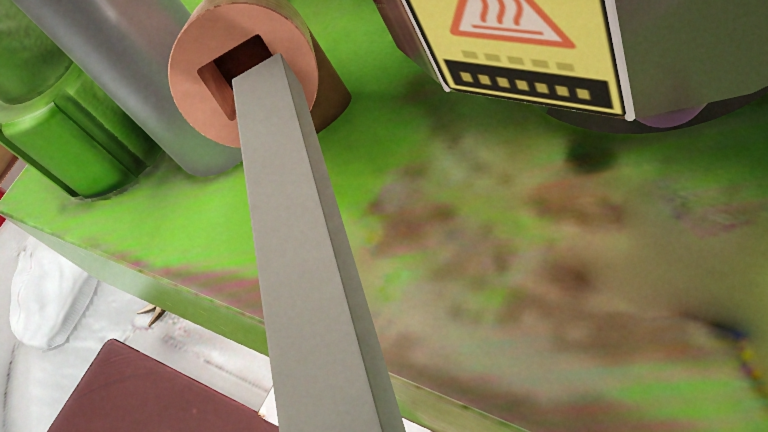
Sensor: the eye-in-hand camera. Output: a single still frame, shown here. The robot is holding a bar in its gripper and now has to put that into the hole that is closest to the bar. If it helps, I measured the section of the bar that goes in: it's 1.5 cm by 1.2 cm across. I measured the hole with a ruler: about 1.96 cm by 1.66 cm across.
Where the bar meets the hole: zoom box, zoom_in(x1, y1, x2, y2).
zoom_in(150, 0, 380, 230)
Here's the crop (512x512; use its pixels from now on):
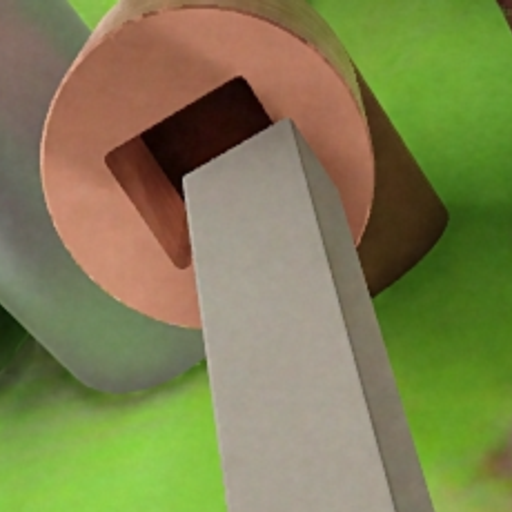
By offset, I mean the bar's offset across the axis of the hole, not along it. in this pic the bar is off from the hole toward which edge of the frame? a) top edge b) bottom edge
b
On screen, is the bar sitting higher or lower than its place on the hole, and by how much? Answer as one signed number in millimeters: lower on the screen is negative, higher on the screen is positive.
-0.8 mm
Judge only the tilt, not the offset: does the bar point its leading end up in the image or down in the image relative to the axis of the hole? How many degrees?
up, 12 degrees
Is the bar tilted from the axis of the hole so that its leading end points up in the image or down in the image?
up
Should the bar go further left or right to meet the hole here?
left
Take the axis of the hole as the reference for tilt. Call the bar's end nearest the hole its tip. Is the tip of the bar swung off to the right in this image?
No.
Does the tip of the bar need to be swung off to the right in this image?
Yes.
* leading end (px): [261, 184]
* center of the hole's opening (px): [209, 174]
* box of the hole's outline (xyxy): [100, 72, 316, 272]
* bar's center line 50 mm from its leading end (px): [311, 413]
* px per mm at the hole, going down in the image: 8.3
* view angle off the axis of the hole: 14 degrees
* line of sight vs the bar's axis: 26 degrees
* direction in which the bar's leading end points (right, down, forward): [-0.22, -0.58, 0.79]
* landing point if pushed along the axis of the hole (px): [261, 179]
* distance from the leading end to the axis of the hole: 6.1 mm
